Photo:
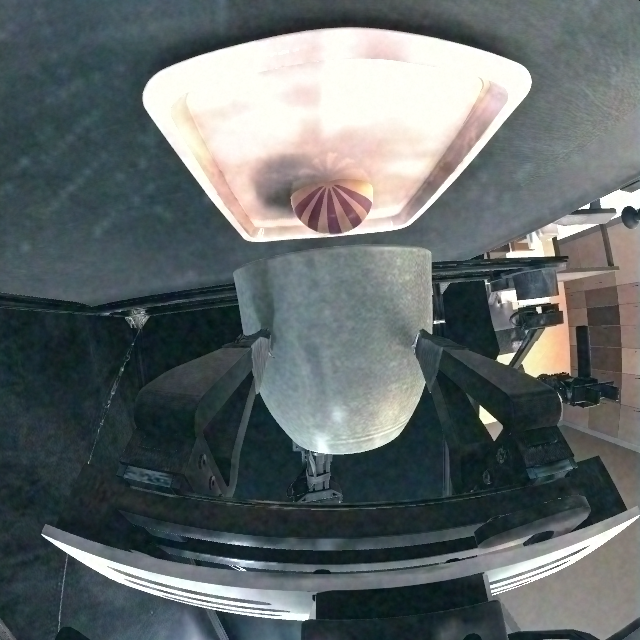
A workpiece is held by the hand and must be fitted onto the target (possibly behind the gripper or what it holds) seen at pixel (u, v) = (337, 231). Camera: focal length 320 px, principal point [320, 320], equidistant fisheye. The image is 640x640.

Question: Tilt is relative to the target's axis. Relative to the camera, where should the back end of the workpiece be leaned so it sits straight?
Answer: Toward the camera
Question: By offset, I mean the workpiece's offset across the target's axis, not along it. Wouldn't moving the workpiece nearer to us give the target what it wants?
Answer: No
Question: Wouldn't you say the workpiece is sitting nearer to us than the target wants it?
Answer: Yes
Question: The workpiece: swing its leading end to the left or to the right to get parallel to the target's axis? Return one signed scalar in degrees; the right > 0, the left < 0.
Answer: -1
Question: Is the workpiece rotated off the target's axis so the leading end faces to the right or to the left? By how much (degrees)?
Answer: right, 1°
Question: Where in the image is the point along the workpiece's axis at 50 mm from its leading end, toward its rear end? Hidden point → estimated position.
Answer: [340, 339]
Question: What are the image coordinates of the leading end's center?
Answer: [333, 261]
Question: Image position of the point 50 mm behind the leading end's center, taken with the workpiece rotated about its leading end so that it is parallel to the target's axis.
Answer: [342, 340]
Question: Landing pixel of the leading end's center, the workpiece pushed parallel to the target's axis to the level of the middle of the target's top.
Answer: [329, 229]
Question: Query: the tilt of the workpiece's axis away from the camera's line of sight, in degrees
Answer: 83°
